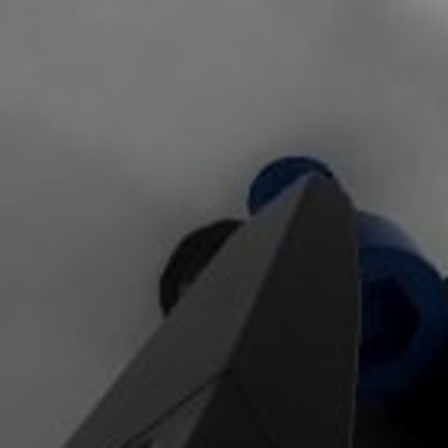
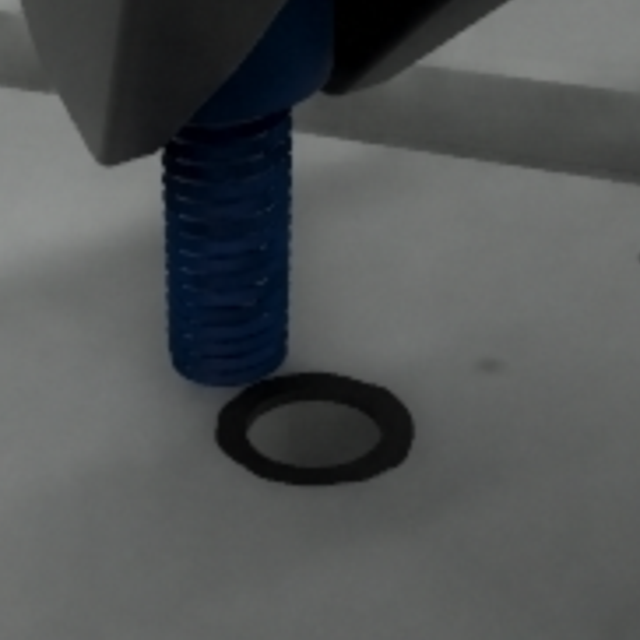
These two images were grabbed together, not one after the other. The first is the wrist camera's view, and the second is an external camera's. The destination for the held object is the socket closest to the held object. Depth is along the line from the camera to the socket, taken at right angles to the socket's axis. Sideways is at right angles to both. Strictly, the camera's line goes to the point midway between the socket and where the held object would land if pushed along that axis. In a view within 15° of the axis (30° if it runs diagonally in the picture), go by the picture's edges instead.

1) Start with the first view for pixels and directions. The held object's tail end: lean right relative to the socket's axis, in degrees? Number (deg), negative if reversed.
0.3
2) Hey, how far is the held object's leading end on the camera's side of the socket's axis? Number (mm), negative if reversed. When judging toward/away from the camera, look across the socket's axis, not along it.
4.8
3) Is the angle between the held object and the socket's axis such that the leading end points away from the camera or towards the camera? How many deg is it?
Towards, 0.2°
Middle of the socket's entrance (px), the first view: [228, 286]
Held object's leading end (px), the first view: [292, 196]
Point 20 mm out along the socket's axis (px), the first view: [276, 380]
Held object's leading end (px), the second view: [227, 354]
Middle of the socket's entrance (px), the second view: [313, 427]
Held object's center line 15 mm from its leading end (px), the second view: [225, 156]
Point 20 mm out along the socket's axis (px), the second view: [321, 146]
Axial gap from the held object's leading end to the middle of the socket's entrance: 0.5 mm
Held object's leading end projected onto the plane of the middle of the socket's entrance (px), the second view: [227, 359]
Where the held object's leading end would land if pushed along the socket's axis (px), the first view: [291, 194]
